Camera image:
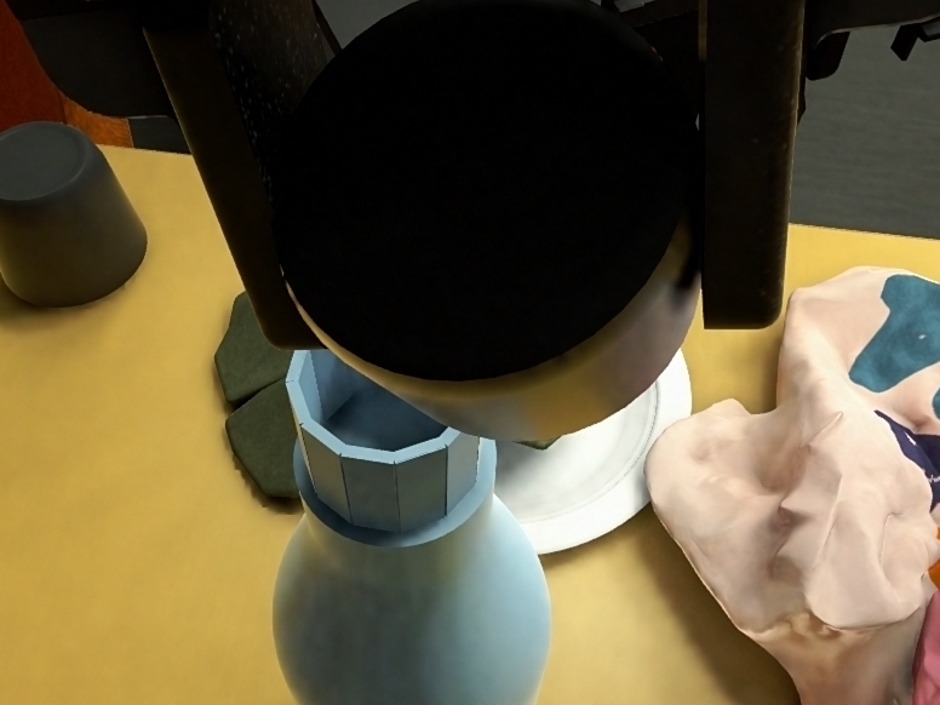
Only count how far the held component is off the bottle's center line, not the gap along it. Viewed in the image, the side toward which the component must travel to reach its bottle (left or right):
Left
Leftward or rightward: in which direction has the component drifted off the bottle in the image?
Rightward
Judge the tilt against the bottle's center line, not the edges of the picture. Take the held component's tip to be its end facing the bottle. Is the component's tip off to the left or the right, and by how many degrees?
The right, 14°
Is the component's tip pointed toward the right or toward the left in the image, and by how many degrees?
Toward the right, 14°
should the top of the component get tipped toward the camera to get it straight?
no
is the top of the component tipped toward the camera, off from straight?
yes
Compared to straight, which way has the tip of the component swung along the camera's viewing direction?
Away from the camera
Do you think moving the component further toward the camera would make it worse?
Yes
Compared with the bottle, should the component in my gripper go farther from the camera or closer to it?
It should go farther from the camera.
